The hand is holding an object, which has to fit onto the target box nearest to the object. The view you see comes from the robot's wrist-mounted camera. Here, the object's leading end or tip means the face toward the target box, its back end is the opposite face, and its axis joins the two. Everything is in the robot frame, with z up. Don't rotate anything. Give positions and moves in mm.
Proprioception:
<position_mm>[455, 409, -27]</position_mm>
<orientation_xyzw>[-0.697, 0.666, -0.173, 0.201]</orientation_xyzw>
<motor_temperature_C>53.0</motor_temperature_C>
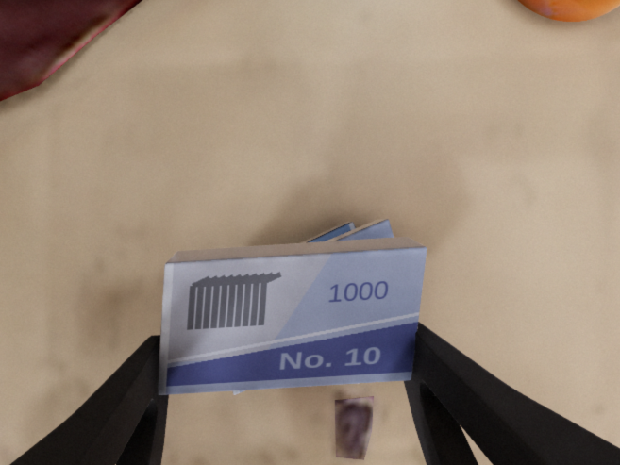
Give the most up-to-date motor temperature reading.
53.0 C
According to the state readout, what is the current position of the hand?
[455, 409, -27]
